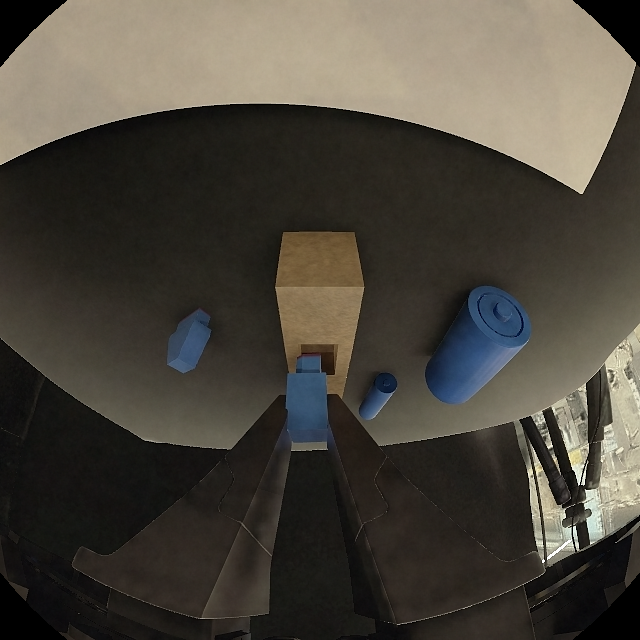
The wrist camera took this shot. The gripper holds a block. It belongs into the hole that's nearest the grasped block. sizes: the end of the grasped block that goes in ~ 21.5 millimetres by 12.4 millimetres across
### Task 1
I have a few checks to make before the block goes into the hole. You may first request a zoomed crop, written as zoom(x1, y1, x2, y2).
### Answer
zoom(240, 350, 390, 500)
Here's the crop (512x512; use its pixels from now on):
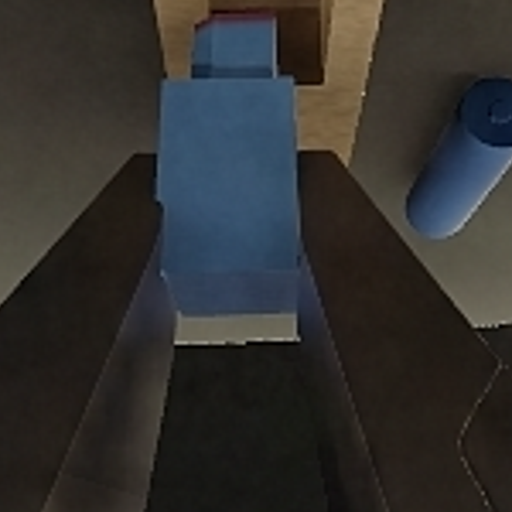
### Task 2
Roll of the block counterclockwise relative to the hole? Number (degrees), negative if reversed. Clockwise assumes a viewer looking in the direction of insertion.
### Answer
3
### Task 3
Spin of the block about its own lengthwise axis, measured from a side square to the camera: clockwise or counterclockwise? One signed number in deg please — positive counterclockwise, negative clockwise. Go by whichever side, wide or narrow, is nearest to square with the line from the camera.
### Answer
4
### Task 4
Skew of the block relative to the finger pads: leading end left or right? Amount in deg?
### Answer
right, 1°
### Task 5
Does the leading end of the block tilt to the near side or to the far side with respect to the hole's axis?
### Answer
near side
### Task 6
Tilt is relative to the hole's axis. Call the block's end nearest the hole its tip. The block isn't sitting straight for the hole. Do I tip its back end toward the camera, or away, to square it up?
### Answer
Toward
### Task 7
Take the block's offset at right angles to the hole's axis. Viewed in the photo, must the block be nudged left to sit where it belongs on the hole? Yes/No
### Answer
No
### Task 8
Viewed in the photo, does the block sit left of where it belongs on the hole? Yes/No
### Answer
Yes
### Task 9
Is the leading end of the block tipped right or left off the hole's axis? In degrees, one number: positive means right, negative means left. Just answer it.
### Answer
0
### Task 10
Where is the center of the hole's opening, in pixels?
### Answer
(265, 38)
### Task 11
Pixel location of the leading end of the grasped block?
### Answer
(237, 49)
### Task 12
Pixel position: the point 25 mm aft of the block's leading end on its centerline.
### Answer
(235, 278)
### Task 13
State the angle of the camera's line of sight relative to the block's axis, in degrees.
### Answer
63°
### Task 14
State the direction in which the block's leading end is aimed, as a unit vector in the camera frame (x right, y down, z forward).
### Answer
[-0.01, -0.81, 0.58]
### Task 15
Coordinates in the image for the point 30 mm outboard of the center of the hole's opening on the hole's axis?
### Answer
(269, 308)
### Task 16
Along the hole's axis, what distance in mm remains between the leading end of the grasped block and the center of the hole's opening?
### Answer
1.8 mm
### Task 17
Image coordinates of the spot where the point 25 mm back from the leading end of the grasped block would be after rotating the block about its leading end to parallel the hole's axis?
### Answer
(237, 275)
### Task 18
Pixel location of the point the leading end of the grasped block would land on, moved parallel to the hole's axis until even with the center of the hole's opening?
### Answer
(237, 35)
